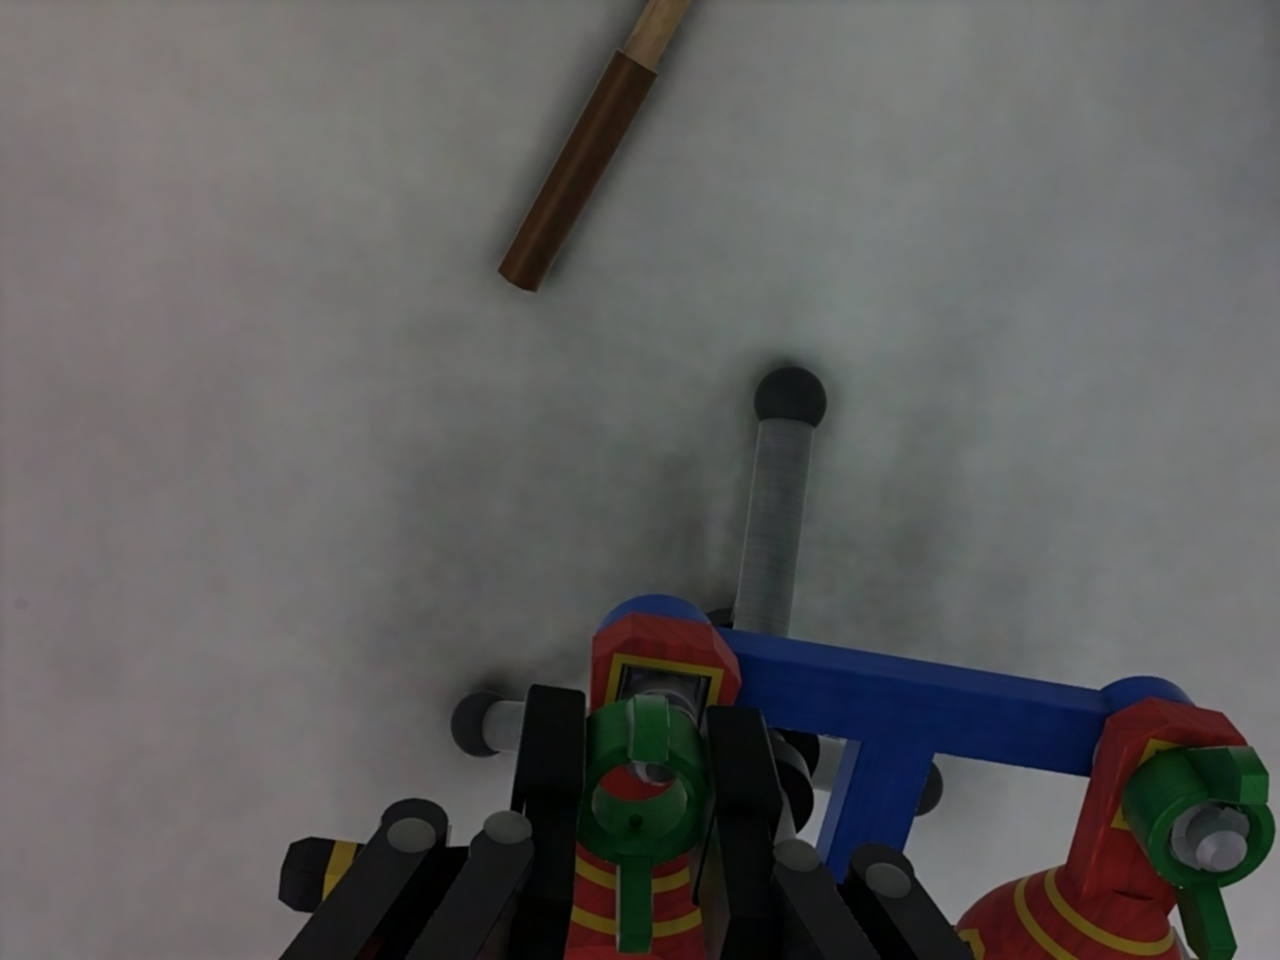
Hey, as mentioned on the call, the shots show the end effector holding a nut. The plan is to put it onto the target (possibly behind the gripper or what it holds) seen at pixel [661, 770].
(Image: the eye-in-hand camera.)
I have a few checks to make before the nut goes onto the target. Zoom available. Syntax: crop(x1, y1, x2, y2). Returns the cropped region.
crop(540, 640, 820, 920)
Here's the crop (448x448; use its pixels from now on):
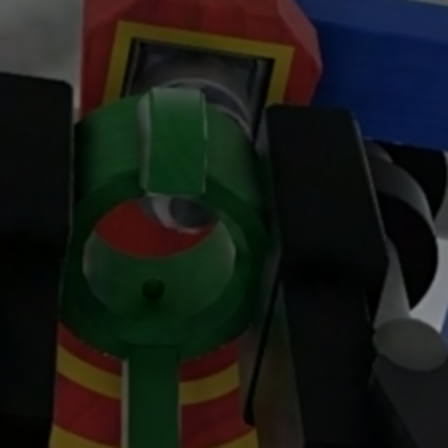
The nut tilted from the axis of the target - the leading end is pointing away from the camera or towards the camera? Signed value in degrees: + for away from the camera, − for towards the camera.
2.2
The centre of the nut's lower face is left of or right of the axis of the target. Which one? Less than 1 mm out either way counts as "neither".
Left
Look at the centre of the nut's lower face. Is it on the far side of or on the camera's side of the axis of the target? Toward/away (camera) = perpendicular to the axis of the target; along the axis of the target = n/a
Camera's side
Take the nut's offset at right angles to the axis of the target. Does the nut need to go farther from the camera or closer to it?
Farther from the camera, by 4.9 mm.
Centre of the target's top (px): (194, 208)
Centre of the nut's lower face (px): (153, 187)
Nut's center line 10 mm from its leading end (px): (159, 261)
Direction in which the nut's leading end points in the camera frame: [-0.04, -0.36, 0.93]
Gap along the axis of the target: 3.4 mm
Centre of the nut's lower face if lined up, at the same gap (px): (196, 234)
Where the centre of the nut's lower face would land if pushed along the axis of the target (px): (152, 162)
